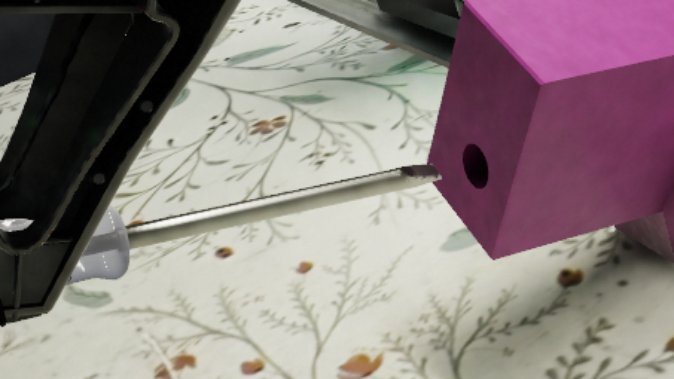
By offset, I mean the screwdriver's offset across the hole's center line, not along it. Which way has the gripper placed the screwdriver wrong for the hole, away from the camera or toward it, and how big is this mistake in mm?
Toward the camera, 2.9 mm.

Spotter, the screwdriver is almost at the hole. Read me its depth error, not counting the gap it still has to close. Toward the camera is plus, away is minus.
+2.9 mm

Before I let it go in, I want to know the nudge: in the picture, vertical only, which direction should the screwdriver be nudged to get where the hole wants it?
Down

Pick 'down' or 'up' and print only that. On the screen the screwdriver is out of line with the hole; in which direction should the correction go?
down
